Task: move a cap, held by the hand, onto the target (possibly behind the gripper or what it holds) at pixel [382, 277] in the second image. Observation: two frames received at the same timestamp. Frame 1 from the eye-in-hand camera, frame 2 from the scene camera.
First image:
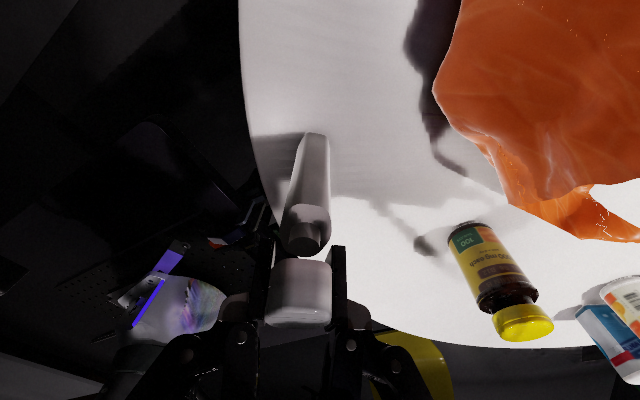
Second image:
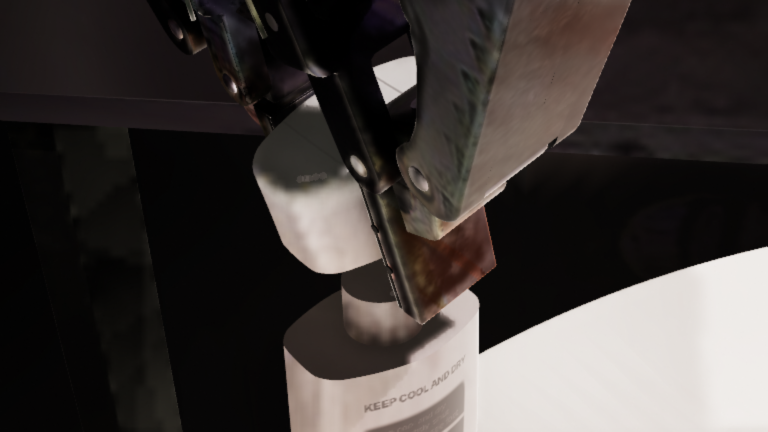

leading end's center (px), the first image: [300, 275]
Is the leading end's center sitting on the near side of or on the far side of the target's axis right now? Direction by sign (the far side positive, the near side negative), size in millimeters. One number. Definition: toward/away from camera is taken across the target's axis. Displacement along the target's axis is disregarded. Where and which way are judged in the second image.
2
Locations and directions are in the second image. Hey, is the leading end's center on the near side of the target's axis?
no
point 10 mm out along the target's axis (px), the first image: [302, 262]
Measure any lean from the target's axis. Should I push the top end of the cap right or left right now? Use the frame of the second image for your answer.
Right
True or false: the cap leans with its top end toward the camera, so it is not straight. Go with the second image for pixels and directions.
True
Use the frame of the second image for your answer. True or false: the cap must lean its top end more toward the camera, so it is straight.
False
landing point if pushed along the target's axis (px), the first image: [303, 245]
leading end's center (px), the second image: [384, 198]
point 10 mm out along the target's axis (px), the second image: [380, 239]
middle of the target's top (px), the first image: [304, 248]
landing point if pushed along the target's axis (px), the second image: [386, 273]
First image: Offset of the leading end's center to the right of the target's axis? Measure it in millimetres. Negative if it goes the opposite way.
0
